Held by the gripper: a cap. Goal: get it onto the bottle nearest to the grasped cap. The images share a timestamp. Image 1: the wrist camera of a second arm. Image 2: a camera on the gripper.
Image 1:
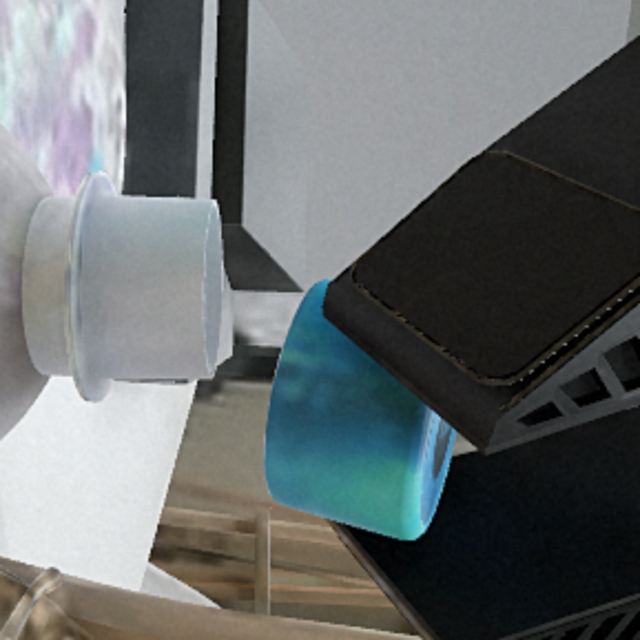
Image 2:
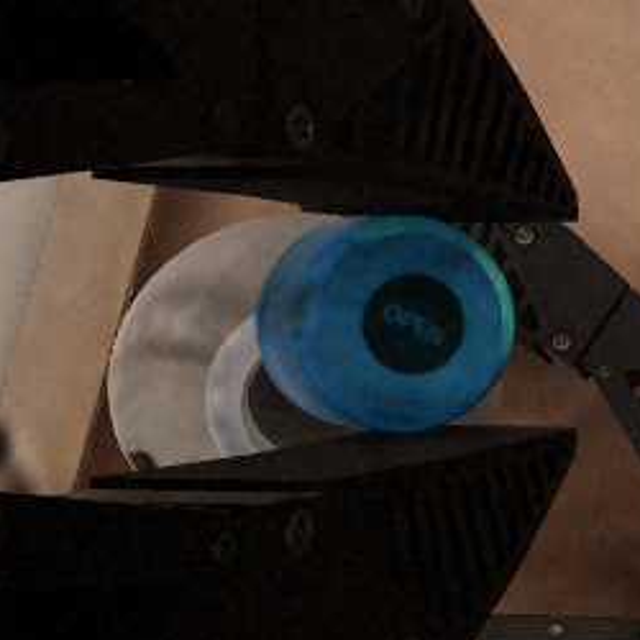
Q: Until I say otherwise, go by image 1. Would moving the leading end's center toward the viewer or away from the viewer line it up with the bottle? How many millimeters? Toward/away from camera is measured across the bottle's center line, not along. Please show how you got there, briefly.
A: Leading end at [303, 390], bottle at [213, 289]
Gap along the axis ≈ 11.6 mm
Pushed straight on, it lands at [213, 384]
Its miss has a component of 2.6 px away from the viewer
Scale that way ≈ 0.77 px/mm
Offset = 2.6 / 0.77 = 3.4 mm
So: Toward, 3.4 mm

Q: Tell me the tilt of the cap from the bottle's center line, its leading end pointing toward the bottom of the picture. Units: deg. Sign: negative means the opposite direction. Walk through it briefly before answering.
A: Leading end at [303, 390]
10 mm back along its center line: [384, 409]
If it were straight, that would be at [386, 396]
The difference has a component of 12.3 px toward the bottom of the picture
At about 7.76 px/mm, that's 12.3 / 7.76 = 1.6 mm
Its back end leans asin(1.6 / 10) = 9° that way, so its leading end points toward the top of the picture
So: -9

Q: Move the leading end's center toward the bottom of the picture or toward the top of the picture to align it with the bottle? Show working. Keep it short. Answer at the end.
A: Leading end at [303, 390], bottle at [213, 289]
Gap along the axis ≈ 11.6 mm
Pushed straight on, it lands at [213, 384]
Its miss has a component of 95.4 px toward the bottom of the picture
Scale that way ≈ 7.18 px/mm
Offset = 95.4 / 7.18 = 13.3 mm
So: Up

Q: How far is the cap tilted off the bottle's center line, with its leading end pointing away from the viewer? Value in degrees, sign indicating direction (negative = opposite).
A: 13
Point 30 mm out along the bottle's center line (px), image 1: [466, 295]
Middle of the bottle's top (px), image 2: [327, 404]
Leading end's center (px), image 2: [368, 321]
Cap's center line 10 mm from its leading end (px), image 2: [394, 323]
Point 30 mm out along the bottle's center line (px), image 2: [336, 419]
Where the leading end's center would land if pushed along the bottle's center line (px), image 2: [363, 320]

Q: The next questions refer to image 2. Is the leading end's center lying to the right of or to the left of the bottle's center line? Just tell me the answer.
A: Right
